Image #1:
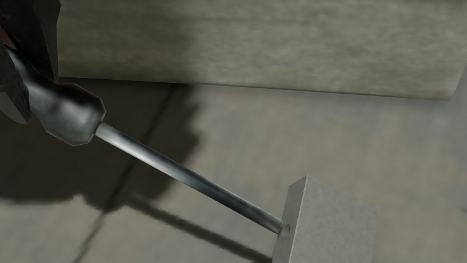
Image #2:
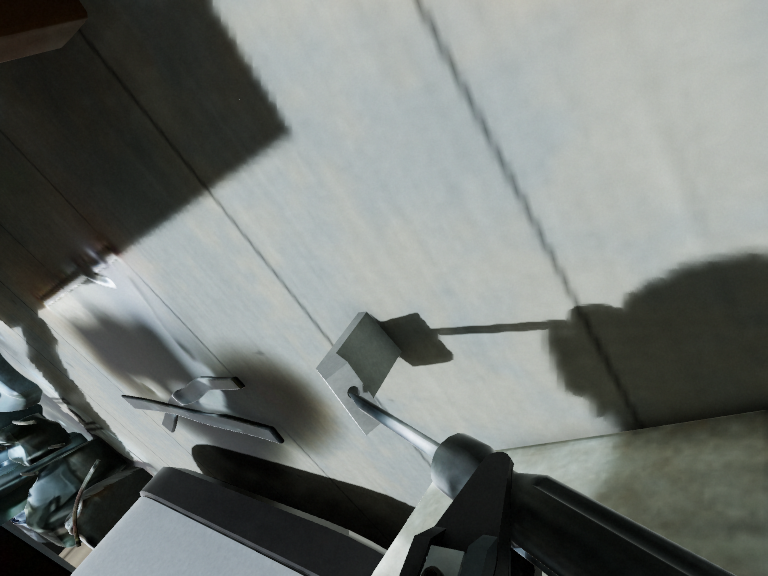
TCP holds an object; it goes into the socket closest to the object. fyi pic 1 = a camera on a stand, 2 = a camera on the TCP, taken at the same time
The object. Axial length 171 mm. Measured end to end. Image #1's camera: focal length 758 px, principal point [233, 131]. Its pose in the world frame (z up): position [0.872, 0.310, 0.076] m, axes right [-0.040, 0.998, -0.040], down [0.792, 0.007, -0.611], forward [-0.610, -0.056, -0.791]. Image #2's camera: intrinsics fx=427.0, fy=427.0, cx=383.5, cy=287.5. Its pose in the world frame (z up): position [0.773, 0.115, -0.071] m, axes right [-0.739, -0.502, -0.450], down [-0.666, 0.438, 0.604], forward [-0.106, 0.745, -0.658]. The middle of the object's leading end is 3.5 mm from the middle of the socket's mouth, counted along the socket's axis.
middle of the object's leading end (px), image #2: [351, 396]
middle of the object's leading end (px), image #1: [280, 227]
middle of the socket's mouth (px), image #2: [353, 392]
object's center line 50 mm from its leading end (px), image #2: [405, 431]
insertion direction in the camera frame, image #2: [-0.29, 0.01, 0.96]
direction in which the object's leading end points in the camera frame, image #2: [-0.51, -0.07, 0.86]
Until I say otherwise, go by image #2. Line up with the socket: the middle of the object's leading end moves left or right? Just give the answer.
right
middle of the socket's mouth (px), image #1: [285, 232]
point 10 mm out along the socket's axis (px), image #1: [263, 223]
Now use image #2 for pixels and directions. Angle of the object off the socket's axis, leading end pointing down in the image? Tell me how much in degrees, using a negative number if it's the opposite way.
-4
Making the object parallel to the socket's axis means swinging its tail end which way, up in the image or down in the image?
up
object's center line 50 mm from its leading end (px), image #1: [165, 162]
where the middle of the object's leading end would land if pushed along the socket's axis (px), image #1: [288, 231]
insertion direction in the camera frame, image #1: [0.88, 0.39, 0.28]
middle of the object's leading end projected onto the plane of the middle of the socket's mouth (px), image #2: [350, 395]
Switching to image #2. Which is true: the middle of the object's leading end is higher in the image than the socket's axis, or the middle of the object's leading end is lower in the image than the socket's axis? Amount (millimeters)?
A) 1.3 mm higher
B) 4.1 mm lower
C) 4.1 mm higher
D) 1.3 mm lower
D
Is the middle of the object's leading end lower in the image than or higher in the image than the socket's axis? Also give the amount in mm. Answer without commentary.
lower, 1.3 mm
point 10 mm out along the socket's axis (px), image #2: [358, 397]
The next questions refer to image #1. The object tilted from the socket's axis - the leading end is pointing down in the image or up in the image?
down
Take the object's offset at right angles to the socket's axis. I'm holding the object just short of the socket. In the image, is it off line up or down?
up
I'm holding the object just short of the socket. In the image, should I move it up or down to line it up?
down
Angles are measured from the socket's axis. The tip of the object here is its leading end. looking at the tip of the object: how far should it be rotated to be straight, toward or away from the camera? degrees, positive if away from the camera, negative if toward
+13°
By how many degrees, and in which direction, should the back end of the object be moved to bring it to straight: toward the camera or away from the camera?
13°, toward the camera
